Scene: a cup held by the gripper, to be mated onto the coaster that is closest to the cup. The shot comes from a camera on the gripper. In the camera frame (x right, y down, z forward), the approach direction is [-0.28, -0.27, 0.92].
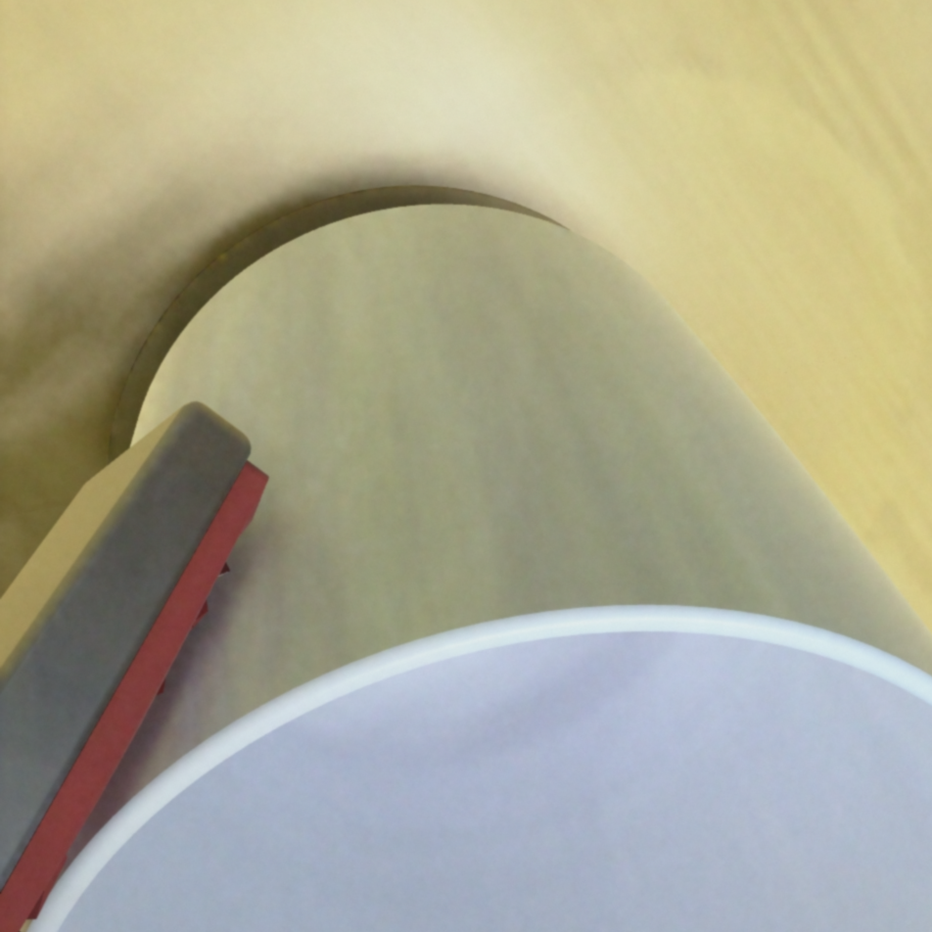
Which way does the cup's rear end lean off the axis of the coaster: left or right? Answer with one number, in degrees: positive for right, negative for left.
-7

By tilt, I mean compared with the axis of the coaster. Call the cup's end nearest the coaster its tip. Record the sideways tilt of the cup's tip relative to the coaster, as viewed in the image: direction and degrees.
Right, 7°

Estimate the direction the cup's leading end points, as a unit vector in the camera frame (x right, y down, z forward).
[-0.15, -0.39, 0.91]

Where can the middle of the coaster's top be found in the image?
(419, 489)

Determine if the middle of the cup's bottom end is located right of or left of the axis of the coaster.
Left

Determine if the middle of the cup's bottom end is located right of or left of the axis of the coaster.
Left

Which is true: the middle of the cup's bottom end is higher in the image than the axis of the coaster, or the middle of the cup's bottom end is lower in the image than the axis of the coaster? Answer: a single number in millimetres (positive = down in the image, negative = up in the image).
-7.7

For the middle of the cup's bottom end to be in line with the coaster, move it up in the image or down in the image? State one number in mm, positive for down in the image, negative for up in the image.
+7.7

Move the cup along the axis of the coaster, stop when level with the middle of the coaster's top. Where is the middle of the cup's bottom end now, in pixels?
(402, 447)

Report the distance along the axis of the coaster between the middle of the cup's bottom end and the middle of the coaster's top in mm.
27.3 mm

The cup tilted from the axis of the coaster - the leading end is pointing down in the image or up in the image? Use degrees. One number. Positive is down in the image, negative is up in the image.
-7

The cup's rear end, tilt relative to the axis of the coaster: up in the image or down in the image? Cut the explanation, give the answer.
Down

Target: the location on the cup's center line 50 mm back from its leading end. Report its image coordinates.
(487, 711)

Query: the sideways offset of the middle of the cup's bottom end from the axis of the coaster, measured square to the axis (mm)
8.1 mm
